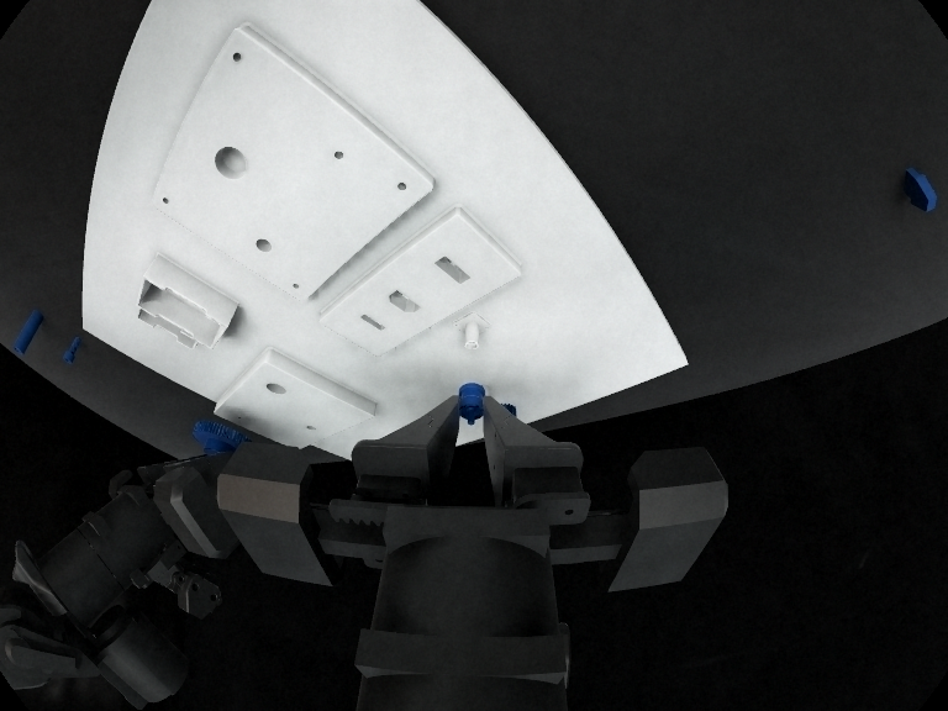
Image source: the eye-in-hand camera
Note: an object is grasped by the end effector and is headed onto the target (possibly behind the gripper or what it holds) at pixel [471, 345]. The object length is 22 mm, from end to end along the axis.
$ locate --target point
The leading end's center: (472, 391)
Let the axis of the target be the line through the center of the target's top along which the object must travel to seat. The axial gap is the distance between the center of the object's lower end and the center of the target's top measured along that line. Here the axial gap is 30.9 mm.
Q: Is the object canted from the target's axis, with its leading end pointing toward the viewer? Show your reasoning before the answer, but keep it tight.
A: If it were straight, the object would be seen about 60° from end-on
It's seen about 47° from end-on
Its back end leans 60 - 47 = 13° toward the viewer, so its leading end points away from the viewer
Answer: no

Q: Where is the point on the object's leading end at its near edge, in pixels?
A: (472, 382)

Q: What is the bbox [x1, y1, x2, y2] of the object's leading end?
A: [458, 382, 485, 400]

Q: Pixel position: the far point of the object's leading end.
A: (471, 400)

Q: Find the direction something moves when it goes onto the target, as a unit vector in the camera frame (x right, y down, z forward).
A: [0.01, -0.82, 0.58]

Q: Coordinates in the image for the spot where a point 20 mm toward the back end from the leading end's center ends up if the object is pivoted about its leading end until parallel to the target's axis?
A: (471, 424)

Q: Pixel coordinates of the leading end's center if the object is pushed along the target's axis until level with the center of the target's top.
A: (472, 345)
